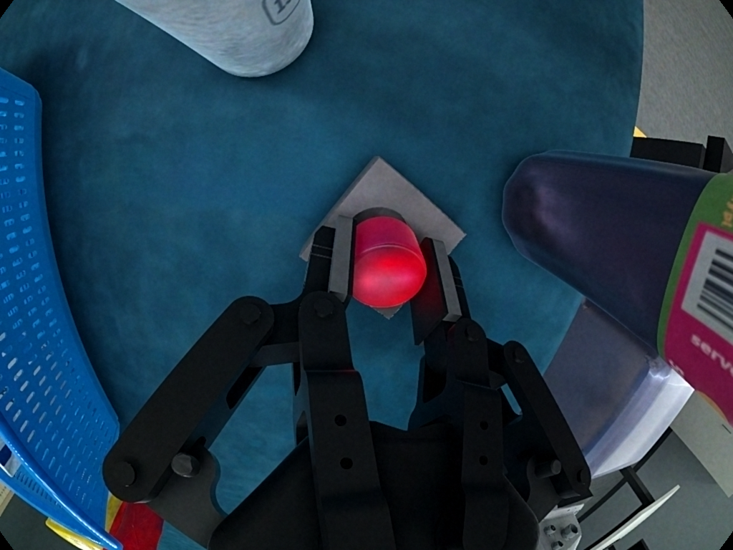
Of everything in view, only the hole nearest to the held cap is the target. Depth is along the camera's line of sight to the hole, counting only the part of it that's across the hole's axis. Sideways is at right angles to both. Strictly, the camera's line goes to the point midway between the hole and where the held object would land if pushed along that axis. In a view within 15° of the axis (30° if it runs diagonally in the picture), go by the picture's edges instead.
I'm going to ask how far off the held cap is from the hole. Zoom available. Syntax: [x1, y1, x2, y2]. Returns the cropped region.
[330, 190, 460, 320]
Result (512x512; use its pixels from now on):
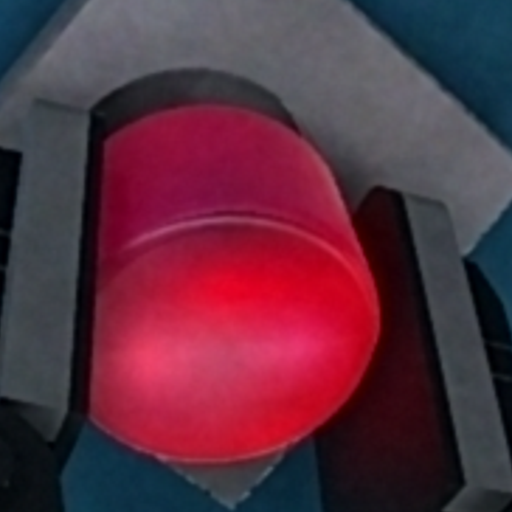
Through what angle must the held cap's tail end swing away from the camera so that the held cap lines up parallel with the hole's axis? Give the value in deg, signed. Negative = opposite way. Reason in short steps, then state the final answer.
If it were straight, the held cap would be seen about 19° from end-on
It's seen about 33° from end-on
Its tail end leans 33 - 19 = 14° away from the camera, so its leading end points toward the camera
Final answer: -14
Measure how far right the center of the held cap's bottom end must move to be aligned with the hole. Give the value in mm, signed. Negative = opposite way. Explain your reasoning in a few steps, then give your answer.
Leading end at (199, 235), hole at (189, 210)
Gap along the axis ≈ 9.6 mm
Pushed straight in, it lands at (188, 210)
Its miss has a component of 0.8 px left
Scale that way ≈ 9.04 px/mm
Offset = 0.8 / 9.04 = 0.1 mm
Final answer: 0.1
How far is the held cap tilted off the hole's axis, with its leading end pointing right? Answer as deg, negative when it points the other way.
7
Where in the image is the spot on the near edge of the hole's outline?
(131, 80)
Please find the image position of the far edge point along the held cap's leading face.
(249, 338)
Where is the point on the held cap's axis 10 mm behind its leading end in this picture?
(210, 291)
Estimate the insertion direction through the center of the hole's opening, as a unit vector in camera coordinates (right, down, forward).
[-0.09, -0.37, 0.92]
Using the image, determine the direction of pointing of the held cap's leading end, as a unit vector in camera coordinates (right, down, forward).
[-0.07, -0.61, 0.79]
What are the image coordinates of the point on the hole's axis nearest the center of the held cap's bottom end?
(200, 236)
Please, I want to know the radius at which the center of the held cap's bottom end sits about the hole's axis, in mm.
0.1 mm
